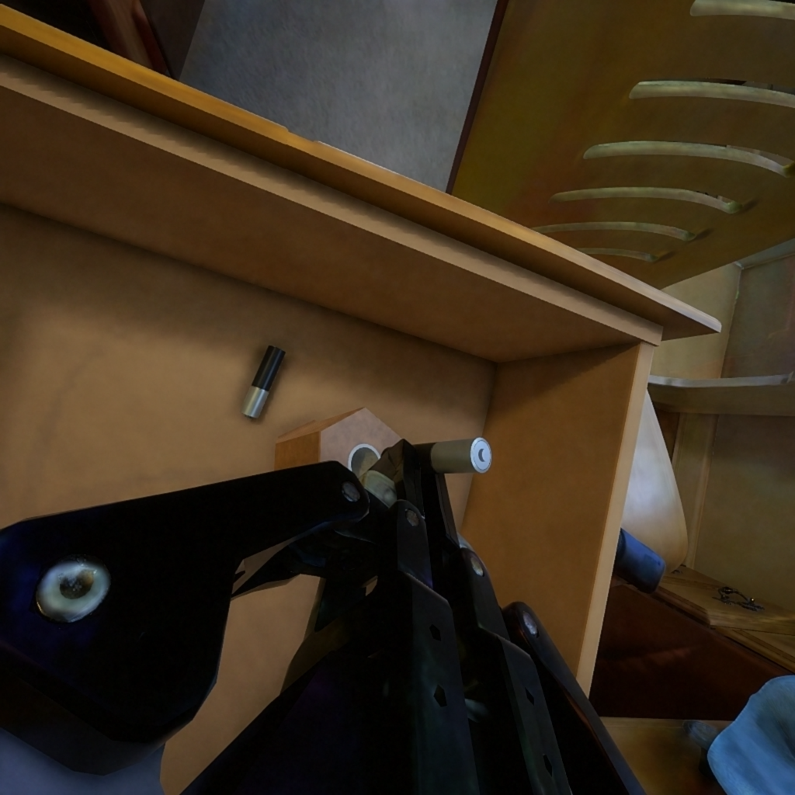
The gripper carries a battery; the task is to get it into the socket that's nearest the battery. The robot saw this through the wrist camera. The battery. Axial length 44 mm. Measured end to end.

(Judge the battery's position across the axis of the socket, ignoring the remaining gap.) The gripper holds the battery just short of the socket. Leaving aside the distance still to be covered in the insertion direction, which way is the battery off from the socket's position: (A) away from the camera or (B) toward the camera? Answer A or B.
B
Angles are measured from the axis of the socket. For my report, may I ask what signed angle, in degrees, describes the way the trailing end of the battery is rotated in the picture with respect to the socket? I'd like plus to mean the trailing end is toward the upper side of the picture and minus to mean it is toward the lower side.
-3°
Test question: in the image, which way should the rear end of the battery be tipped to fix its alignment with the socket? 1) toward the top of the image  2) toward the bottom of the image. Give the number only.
1
